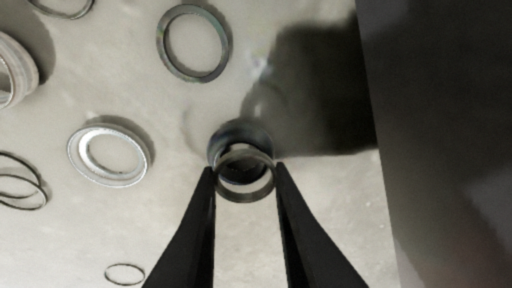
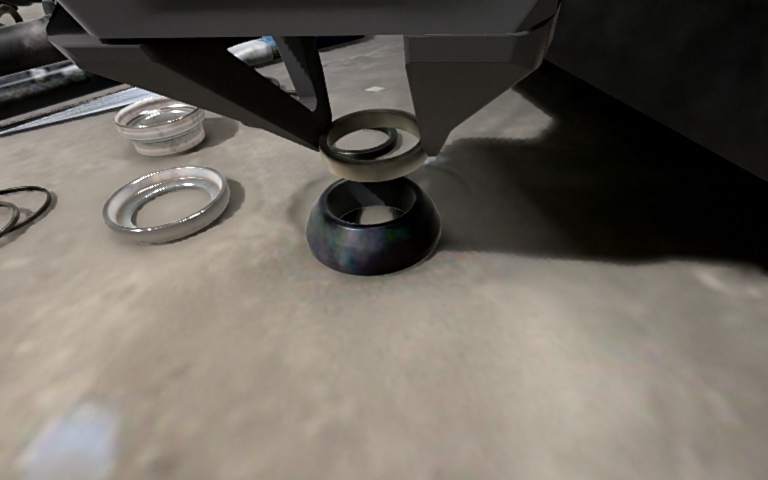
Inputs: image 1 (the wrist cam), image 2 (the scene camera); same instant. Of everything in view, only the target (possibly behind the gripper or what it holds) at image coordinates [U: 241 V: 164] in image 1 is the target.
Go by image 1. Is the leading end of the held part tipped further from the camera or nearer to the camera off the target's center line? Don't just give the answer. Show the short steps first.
Leading end at (245, 174)
10 mm back along its center line: (245, 186)
If it were straight, that would be at (245, 185)
The difference has a component of 1.1 px further from the camera
At about 1.51 px/mm, that's 1.1 / 1.51 = 0.7 mm
Its rear end leans asin(0.7 / 10) = 4° that way, so its leading end points nearer to the camera
So: Nearer

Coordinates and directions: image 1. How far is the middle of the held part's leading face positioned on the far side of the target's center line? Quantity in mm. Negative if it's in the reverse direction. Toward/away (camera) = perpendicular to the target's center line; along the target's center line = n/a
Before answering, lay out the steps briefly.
Image 1: leading end at (245, 174), target at (241, 164)
Image 2: leading end at (375, 150), target at (370, 196)
Let g be the gap along the axis, d the offset away from image 1's camera, and s the offset to the right in image 1
s ≈ 2.1 mm
In image 1 it looks 5.5 mm out along the axis: 0.55 g + 0.83 d - 0.01 s = 5.5
In image 2 it looks 14.6 mm out along the axis: 0.84 g - 0.53 d - 0.15 s = 14.6
Solving: g = 15.5 mm, d = -3.6 mm
So: -3.6

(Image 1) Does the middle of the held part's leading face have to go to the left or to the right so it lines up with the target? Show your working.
Leading end at (245, 174), target at (241, 164)
Gap along the axis ≈ 15.5 mm
Pushed straight on, it lands at (244, 159)
Its miss has a component of 3.3 px to the right
Scale that way ≈ 1.56 px/mm
Offset = 3.3 / 1.56 = 2.1 mm
So: Left
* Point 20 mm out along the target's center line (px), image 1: (241, 184)
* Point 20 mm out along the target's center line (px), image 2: (365, 142)
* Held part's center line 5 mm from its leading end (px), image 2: (374, 136)
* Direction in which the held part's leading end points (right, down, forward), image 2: [0.08, 0.73, 0.68]
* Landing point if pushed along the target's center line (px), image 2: (378, 191)
